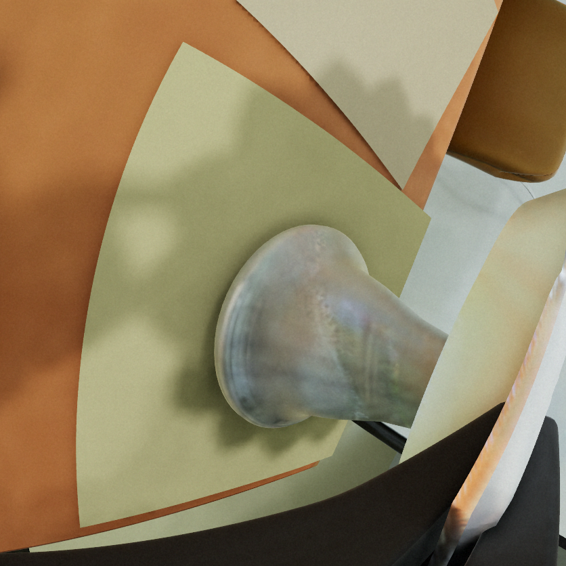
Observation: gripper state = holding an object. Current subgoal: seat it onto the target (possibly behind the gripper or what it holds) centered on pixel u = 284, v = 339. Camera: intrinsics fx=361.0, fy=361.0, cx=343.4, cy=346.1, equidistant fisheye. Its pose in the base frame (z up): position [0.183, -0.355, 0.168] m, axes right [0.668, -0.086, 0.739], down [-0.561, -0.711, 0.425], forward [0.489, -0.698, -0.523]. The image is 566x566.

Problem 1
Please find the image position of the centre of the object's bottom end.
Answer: [301, 329]
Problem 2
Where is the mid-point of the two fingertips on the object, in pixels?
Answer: [521, 436]
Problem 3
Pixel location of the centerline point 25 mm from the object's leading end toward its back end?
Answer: [329, 340]
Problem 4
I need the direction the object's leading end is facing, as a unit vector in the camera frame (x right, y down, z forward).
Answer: [-0.78, -0.32, 0.54]
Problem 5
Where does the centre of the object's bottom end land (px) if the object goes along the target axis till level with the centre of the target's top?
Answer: [289, 322]
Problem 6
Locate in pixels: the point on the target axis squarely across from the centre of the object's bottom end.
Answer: [296, 347]
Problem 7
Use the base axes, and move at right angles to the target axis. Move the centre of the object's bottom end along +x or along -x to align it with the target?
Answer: -x
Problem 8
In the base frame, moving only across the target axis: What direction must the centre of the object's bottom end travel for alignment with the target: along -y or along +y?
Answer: -y
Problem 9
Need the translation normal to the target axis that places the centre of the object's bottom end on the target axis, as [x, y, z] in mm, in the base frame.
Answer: [-7.6, -10.9, 0.0]
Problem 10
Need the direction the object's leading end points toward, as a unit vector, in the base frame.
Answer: [-0.08, -0.09, -0.99]
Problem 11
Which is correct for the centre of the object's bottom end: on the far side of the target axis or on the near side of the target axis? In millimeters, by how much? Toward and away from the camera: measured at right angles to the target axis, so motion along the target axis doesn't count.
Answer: 5.3 mm to the near side
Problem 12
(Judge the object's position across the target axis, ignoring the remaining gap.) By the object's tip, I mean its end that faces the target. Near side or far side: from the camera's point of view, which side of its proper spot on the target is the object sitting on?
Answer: Near side
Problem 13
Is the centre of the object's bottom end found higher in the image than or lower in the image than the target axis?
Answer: higher
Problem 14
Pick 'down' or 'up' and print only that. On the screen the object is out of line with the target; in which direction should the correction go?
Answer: down
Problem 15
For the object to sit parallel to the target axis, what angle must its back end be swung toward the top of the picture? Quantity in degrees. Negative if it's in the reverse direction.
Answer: -6
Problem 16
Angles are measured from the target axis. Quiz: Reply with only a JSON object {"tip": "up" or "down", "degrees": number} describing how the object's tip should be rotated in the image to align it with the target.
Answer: {"tip": "up", "degrees": 6}
